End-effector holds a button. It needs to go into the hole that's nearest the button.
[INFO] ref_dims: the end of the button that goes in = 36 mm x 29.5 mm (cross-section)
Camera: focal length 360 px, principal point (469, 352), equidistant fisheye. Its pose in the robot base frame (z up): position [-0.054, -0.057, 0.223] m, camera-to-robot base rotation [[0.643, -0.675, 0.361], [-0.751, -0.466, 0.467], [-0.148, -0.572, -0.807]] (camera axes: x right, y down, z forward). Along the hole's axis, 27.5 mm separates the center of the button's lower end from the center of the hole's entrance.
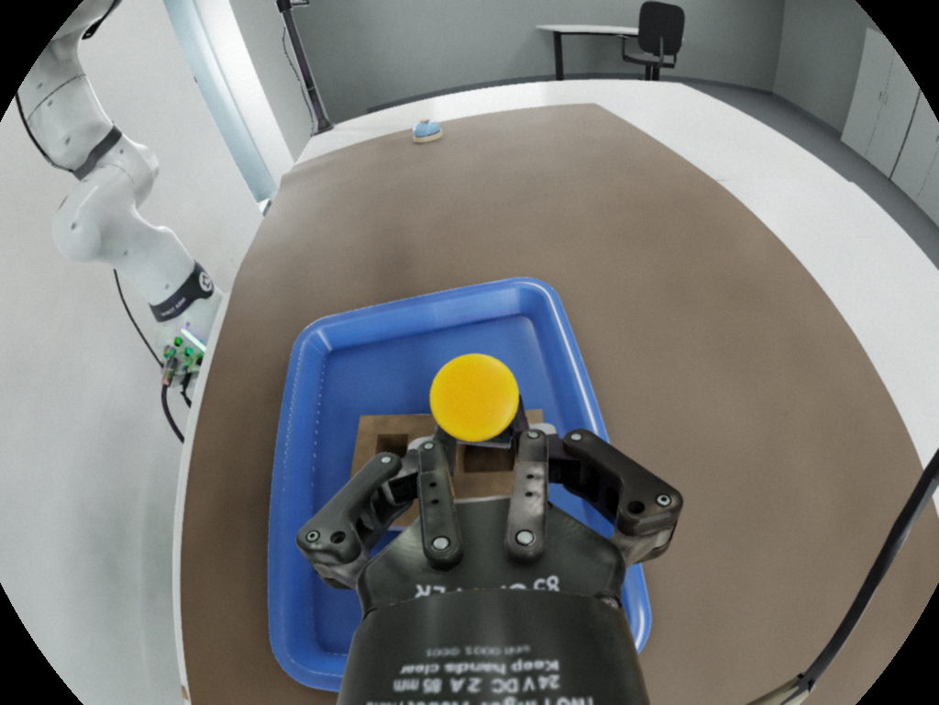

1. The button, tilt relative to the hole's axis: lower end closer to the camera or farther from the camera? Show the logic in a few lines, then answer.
If it were straight, the button would be seen about 24° from end-on
It's seen about 10° from end-on
Its top leans 24 - 10 = 14° closer to the camera, so its lower end points farther from the camera
Final answer: Farther

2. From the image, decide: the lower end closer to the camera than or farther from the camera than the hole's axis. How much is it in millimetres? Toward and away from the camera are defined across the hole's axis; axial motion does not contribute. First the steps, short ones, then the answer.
Lower end at (486, 424), hole at (486, 448)
Gap along the axis ≈ 27.5 mm
Pushed straight in, it lands at (490, 440)
Its miss has a component of 6.6 px farther from the camera
Scale that way ≈ 1.35 px/mm
Offset = 6.6 / 1.35 = 4.9 mm
Final answer: Farther, 4.9 mm

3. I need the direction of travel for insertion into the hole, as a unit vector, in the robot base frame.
[0.00, 0.00, -1.00]

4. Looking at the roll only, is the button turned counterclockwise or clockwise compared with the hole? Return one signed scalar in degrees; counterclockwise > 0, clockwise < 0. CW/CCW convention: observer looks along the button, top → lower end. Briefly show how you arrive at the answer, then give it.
Across its lower end, its midline runs from (459, 421) to (514, 426)
Matched to the hole, that would run from (458, 425) to (514, 423)
So it's rolled about 7° clockwise
Final answer: -7

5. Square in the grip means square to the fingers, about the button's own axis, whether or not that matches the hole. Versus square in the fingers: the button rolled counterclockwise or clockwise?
Clockwise
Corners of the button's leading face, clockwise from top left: (461, 400), (516, 404), (512, 449), (456, 443)
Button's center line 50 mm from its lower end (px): (479, 408)
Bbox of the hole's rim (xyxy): [456, 424, 516, 472]
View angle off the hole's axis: 21 degrees
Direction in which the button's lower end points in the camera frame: [0.12, 0.35, 0.93]
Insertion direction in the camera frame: [0.15, 0.57, 0.81]
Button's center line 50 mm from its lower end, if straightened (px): (476, 384)
